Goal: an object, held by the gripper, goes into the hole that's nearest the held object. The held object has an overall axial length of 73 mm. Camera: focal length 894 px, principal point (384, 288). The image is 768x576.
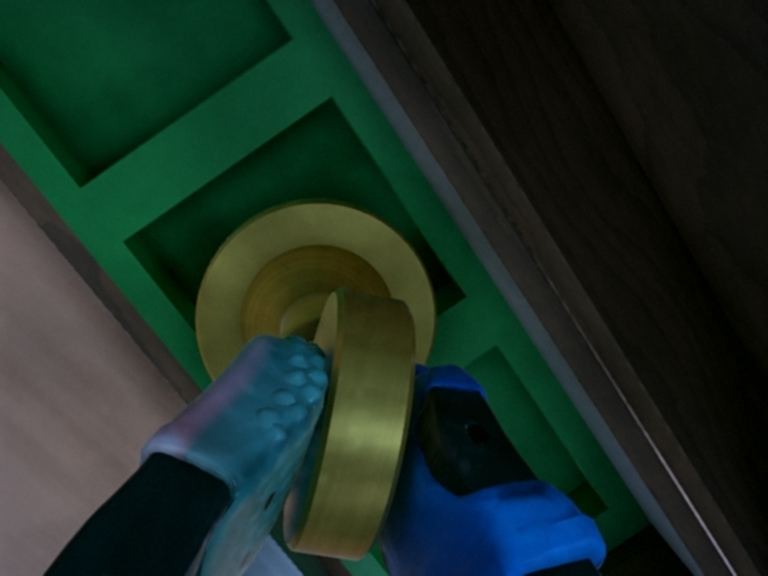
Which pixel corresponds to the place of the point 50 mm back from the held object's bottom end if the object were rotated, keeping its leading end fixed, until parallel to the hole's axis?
(343, 437)
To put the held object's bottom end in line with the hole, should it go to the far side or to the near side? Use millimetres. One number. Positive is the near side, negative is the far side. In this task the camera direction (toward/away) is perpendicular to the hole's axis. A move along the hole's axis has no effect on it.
7.0
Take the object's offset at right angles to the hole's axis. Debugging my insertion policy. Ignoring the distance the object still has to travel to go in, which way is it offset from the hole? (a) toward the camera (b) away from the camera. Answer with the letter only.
b
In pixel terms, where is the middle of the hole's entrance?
(300, 270)
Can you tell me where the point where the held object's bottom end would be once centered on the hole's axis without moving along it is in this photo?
(302, 277)
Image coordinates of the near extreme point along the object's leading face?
(293, 200)
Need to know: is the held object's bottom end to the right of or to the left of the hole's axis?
right
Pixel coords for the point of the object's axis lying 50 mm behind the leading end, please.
(339, 397)
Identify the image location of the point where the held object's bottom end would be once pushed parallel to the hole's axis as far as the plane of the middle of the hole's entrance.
(314, 306)
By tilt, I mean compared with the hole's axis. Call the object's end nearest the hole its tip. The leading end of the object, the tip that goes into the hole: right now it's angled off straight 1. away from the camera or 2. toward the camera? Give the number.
1
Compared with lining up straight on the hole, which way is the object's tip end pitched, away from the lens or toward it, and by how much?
Away from the lens, 6°
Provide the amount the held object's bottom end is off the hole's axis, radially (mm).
7.1 mm
